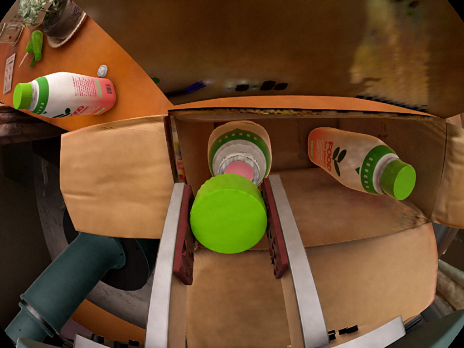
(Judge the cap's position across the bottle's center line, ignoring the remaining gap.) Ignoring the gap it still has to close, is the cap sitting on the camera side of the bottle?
No
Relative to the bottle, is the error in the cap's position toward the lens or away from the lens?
Away from the lens
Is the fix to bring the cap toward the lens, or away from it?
Toward the lens, 5 mm.
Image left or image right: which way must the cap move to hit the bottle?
Image right
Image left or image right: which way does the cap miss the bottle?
Image left
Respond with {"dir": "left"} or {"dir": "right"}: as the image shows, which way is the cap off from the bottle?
{"dir": "left"}
